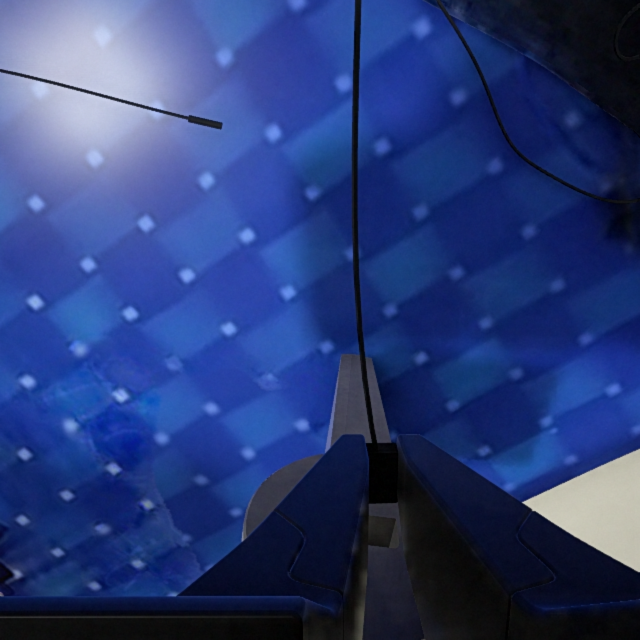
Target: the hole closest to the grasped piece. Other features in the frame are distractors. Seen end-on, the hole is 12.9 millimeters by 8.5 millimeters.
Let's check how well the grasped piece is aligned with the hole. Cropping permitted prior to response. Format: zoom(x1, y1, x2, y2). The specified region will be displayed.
zoom(190, 270, 560, 640)
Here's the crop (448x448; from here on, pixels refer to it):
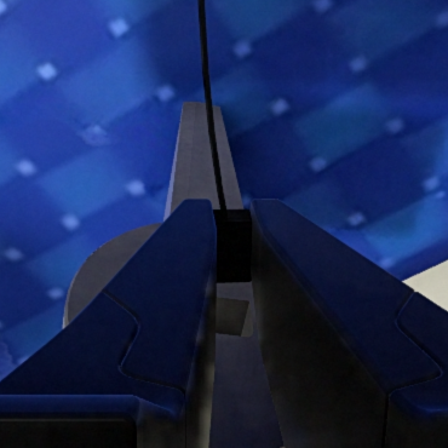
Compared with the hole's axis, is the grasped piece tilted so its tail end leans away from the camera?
Yes
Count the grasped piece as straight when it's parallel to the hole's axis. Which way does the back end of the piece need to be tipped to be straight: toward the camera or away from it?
The back end needs to be tipped toward the camera.
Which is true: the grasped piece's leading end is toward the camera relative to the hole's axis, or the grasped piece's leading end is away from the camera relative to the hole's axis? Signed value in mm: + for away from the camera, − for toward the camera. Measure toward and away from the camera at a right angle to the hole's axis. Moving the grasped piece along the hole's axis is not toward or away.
-8.7
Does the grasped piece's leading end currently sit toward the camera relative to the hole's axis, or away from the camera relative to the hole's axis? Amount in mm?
Toward, 8.7 mm
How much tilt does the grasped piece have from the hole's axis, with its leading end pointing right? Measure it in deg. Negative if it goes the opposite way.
10
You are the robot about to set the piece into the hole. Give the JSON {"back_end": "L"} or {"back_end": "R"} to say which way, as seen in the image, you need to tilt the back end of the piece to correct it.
{"back_end": "R"}
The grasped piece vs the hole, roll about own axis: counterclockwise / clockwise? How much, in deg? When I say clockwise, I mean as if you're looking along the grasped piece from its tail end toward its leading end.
Counterclockwise, 2°
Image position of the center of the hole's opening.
[215, 314]
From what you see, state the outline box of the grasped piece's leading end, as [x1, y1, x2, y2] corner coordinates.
[206, 270, 254, 284]
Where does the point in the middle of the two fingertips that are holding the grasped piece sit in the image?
[223, 232]
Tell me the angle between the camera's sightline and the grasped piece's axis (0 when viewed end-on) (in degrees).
53°
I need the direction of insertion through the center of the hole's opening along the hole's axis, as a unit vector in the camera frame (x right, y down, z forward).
[-0.13, 0.90, 0.42]
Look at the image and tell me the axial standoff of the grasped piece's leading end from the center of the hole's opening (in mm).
16.0 mm
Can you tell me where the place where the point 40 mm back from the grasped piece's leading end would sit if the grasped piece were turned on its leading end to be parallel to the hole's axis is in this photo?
[284, 38]
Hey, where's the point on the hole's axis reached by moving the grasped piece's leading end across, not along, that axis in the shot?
[231, 241]
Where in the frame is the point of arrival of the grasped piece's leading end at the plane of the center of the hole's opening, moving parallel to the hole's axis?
[212, 353]
